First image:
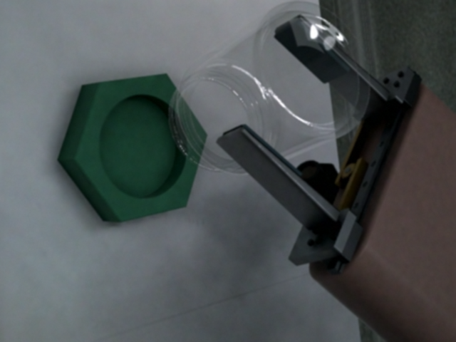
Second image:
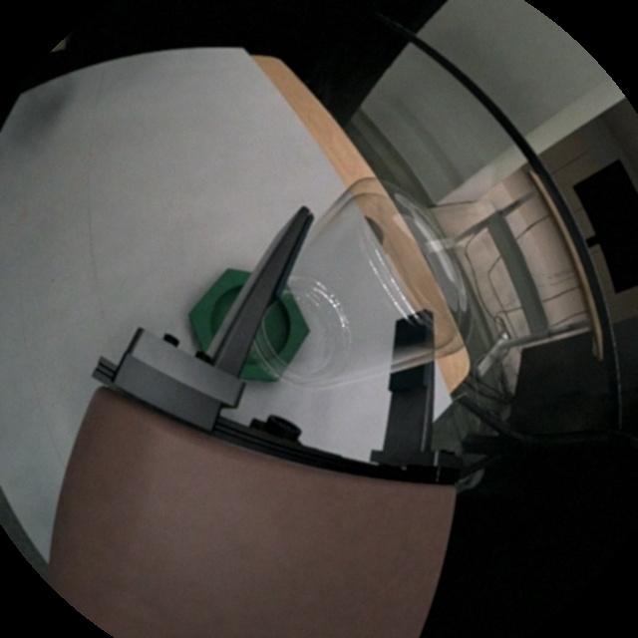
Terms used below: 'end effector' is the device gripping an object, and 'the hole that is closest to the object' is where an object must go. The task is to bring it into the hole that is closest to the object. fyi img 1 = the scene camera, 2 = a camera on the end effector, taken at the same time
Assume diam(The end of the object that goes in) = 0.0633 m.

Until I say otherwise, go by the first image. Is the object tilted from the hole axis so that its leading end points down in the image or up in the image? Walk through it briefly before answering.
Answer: Leading end at [211, 124]
50 mm back along its center line: [259, 98]
If it were straight, that would be at [265, 119]
The difference has a component of 22.2 px up in the image
At about 1.8 px/mm, that's 22.2 / 1.8 = 12.3 mm
Its tail end leans asin(12.3 / 50) = 14° that way, so its leading end points down in the image
Final answer: Down
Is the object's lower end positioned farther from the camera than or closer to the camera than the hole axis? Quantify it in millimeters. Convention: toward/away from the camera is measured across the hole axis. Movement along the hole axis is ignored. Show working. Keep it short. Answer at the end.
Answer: The first image: leading end at [211, 124], hole at [144, 146]
The second image: leading end at [289, 336], hole at [251, 323]
Let g be the gap along the axis, d the offset away from the first image's camera, and s the offset downward in the first image
s ≈ -10.9 mm
In the first image it looks 40.9 mm out along the axis: 0.54 g + 0.84 d + 0.01 s = 40.9
In the second image it looks 7.0 mm out along the axis: 0.29 g - 0.58 d - 0.76 s = 7.0
Solving: g = 40.8 mm, d = 22.6 mm
Final answer: 22.6 mm farther
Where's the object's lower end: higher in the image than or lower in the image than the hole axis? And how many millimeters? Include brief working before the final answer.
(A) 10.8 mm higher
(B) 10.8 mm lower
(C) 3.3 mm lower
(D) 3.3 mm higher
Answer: Leading end at [211, 124], hole at [144, 146]
Gap along the axis ≈ 40.6 mm
Pushed straight in, it lands at [173, 127]
Its miss has a component of 17.3 px up in the image
Scale that way ≈ 1.6 px/mm
Offset = 17.3 / 1.6 = 10.8 mm
Final answer: A
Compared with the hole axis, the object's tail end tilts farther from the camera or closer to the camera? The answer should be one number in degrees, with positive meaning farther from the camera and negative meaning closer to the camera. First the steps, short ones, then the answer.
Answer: Leading end at [211, 124]
50 mm back along its center line: [259, 98]
If it were straight, that would be at [265, 119]
The difference has a component of 2.8 px closer to the camera
At about 1.38 px/mm, that's 2.8 / 1.38 = 2.0 mm
Its tail end leans asin(2.0 / 50) = 2° that way, so its leading end points farther from the camera
Final answer: -2
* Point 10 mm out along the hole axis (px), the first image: [153, 146]
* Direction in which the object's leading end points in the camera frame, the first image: [-0.54, 0.25, 0.80]
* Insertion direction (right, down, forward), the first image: [-0.61, 0.01, 0.79]
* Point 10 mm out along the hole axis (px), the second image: [253, 319]
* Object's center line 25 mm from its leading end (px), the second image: [312, 323]
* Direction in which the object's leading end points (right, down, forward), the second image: [-0.59, 0.35, 0.73]
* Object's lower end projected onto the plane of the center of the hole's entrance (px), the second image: [274, 346]
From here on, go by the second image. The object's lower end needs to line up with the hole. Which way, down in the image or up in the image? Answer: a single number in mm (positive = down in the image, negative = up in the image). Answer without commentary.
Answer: -16.7
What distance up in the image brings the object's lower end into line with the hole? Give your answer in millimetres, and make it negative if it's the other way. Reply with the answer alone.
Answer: 16.7
